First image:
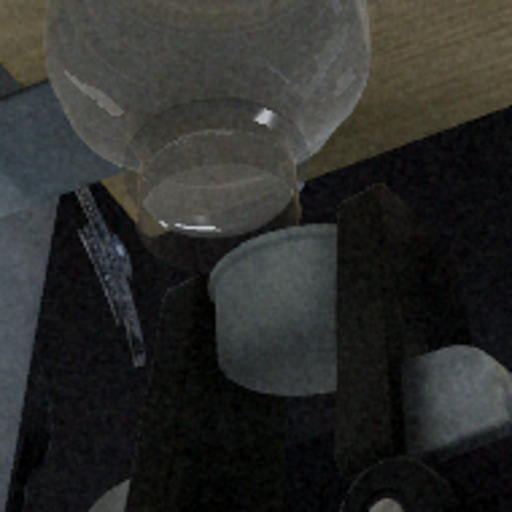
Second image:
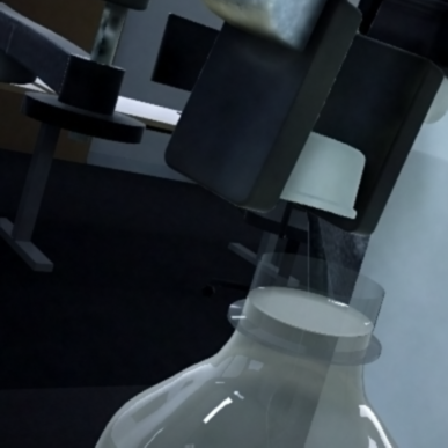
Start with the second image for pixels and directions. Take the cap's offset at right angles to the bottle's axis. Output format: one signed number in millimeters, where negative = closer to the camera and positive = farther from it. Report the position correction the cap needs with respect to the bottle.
3.4

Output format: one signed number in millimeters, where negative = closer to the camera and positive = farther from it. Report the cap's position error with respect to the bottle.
-3.4

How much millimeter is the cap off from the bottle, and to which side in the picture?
11.9 mm to the left

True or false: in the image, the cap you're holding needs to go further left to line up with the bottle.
False

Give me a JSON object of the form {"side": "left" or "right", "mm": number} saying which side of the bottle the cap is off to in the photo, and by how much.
{"side": "left", "mm": 11.9}

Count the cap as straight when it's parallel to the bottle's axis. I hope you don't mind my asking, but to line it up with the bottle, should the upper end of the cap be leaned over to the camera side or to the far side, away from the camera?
Camera side

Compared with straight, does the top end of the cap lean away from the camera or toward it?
away
